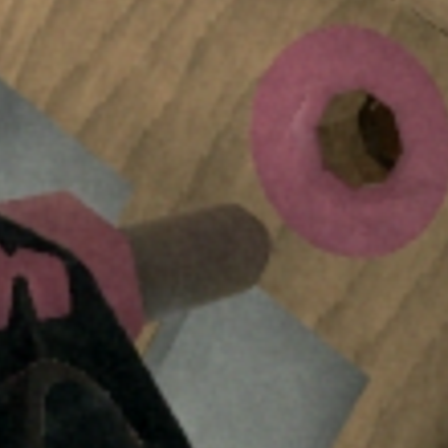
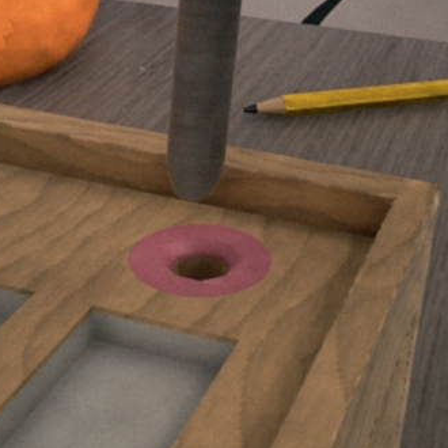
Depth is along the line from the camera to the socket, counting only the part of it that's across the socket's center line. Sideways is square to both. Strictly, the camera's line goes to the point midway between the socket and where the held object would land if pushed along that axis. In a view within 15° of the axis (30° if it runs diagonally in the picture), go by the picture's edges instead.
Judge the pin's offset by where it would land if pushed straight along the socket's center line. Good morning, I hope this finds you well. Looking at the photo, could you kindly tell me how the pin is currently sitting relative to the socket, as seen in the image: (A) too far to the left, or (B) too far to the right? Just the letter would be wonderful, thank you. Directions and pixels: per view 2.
A
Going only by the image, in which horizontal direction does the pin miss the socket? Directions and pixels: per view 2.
Leftward
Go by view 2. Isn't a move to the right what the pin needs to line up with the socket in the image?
Yes
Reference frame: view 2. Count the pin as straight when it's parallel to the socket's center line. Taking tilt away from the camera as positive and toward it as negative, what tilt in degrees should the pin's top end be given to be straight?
-4.9°
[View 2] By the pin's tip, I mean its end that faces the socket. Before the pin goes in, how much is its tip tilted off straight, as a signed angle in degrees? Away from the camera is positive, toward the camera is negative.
-4.9°
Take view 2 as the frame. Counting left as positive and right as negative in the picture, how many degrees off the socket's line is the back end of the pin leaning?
-4.5°
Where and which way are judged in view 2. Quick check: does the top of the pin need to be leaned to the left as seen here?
Yes.
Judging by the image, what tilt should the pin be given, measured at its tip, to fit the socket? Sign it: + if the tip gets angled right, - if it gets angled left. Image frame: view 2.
4.5°
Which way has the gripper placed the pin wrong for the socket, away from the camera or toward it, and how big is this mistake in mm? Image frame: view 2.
Toward the camera, 7.3 mm.
